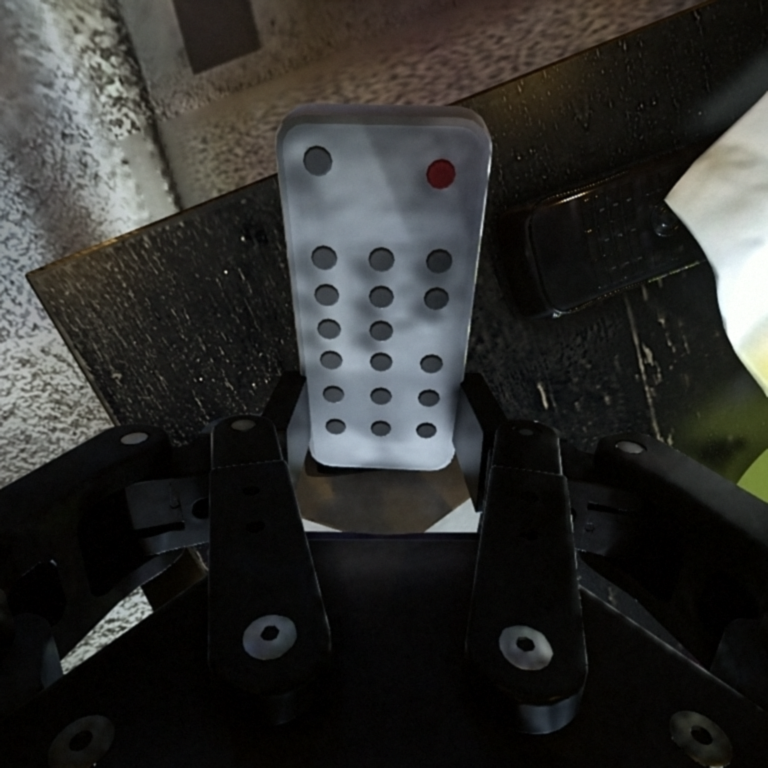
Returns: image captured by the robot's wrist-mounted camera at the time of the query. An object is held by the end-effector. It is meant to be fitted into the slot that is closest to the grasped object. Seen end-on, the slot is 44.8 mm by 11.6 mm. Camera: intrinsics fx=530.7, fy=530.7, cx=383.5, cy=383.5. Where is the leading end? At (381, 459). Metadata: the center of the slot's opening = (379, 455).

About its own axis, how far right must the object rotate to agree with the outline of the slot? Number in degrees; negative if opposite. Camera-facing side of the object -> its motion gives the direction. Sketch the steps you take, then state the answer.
Across its leading end, its midline runs from (321, 456) to (442, 461)
Matched to the slot, that would run from (320, 466) to (440, 452)
So it's rolled about 13° left
Answer: +13
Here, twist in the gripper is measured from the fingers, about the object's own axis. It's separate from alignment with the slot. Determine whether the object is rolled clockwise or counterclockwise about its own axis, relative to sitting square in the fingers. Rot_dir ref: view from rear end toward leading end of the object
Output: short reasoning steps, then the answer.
Across its leading end, its midline runs from (321, 456) to (442, 461)
Square in the fingers, that would run from (320, 459) to (442, 459)
So it's rolled about 4° clockwise
Answer: Clockwise
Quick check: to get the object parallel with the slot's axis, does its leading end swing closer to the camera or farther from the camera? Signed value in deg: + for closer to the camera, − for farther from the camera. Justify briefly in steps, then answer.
If it were straight, the object would be seen about 42° from end-on
It's seen about 44° from end-on
Its rear end leans 44 - 42 = 2° farther from the camera, so its leading end points closer to the camera
Answer: -2
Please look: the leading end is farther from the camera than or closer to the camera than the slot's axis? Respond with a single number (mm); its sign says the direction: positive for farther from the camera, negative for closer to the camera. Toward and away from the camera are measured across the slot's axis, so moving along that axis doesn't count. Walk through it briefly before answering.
Leading end at (381, 459), slot at (379, 455)
Gap along the axis ≈ 15.0 mm
Pushed straight in, it lands at (381, 489)
Its miss has a component of 33.9 px closer to the camera
Scale that way ≈ 2.24 px/mm
Offset = 33.9 / 2.24 = 15.1 mm
Answer: -15.1
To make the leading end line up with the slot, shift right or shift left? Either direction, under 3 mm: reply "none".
none
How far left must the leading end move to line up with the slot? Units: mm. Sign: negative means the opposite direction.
+0.8
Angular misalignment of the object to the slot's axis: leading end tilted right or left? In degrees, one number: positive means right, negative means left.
0
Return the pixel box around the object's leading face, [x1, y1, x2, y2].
[319, 445, 443, 473]
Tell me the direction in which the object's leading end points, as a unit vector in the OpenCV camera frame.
[-0.01, 0.79, 0.62]
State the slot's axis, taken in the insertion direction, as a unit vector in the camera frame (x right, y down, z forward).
[0.00, 0.77, 0.64]
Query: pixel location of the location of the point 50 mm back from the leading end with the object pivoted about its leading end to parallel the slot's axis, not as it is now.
(381, 326)
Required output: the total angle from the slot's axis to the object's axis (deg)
2°
